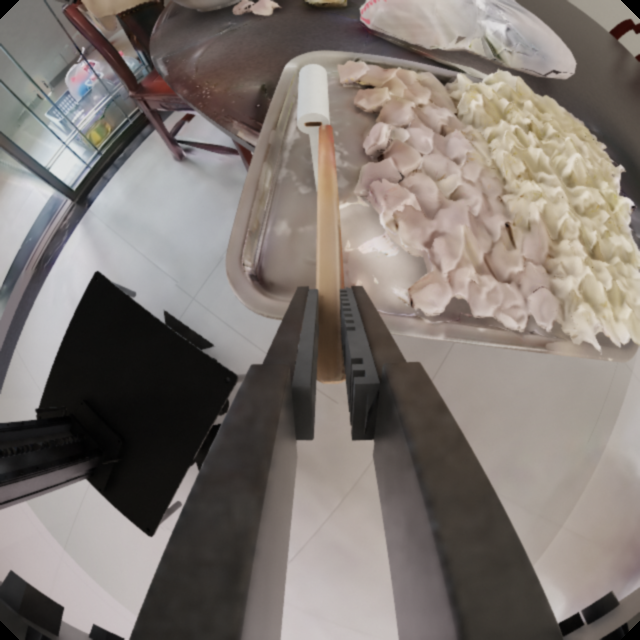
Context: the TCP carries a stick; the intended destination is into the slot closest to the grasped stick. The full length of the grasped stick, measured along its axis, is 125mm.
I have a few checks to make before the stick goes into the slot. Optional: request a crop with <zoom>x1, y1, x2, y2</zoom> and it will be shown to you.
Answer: <zoom>280, 100, 380, 200</zoom>
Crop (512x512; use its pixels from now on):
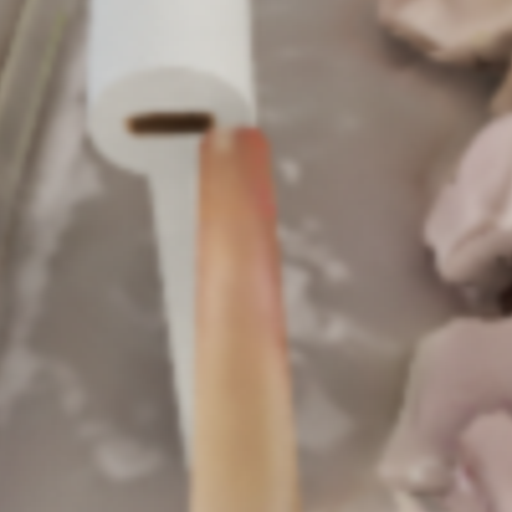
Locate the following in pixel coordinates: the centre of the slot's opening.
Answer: (170, 124)
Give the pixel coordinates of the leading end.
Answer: (233, 133)
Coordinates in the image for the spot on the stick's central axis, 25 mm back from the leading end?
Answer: (238, 273)
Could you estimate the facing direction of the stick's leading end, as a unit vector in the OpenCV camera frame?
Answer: [0.00, -0.93, 0.38]
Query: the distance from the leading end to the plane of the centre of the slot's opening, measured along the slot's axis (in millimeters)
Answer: 2
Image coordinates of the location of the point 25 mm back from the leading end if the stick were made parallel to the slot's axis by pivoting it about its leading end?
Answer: (241, 317)
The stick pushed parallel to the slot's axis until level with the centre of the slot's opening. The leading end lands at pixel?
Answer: (233, 122)
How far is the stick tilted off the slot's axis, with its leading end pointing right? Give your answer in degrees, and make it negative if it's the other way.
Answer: 0
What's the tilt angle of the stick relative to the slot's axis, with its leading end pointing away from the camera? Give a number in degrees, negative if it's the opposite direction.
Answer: 13
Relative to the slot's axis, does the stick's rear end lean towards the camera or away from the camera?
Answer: Towards
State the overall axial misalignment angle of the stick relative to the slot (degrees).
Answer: 13
